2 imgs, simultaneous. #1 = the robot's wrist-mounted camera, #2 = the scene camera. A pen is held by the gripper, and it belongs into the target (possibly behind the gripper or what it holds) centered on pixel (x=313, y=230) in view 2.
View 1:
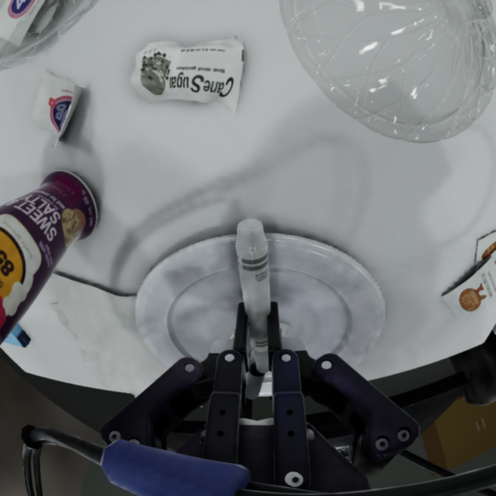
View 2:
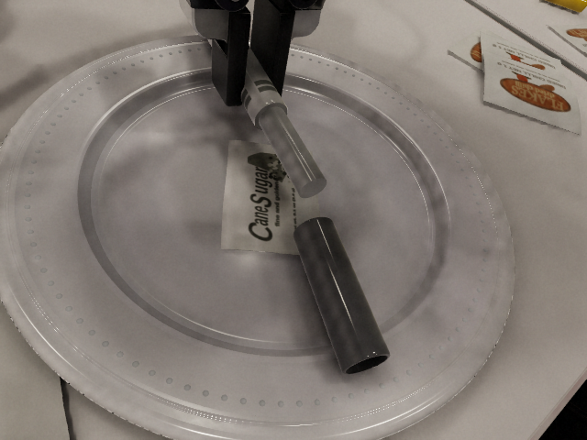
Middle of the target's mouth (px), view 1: (257, 369)
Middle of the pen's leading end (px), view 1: (263, 367)
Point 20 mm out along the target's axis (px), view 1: (260, 356)
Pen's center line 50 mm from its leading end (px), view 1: (260, 331)
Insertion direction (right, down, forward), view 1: [-0.10, 0.85, 0.51]
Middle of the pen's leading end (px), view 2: (313, 188)
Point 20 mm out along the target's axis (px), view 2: (296, 187)
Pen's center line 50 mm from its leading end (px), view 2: (257, 93)
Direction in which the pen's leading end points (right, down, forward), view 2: [0.43, 0.80, -0.42]
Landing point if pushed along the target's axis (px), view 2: (326, 218)
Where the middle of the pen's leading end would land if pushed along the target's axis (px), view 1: (261, 375)
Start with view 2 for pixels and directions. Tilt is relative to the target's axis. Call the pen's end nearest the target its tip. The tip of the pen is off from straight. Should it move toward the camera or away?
toward
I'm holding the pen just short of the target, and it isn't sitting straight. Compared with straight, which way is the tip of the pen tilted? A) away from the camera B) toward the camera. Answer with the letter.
A
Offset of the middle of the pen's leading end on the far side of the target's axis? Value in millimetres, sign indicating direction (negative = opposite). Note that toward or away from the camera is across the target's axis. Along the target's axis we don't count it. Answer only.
-3.9
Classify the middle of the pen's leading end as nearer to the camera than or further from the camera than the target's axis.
Nearer
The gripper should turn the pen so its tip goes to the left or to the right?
So the tip goes to the left.
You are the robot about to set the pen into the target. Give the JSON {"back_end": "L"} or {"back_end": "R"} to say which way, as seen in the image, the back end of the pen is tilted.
{"back_end": "L"}
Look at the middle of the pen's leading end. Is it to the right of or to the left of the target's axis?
Right
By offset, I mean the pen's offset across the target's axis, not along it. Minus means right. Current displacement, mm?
-5.3 mm
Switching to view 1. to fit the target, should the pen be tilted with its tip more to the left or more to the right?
left
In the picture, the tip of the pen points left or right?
right
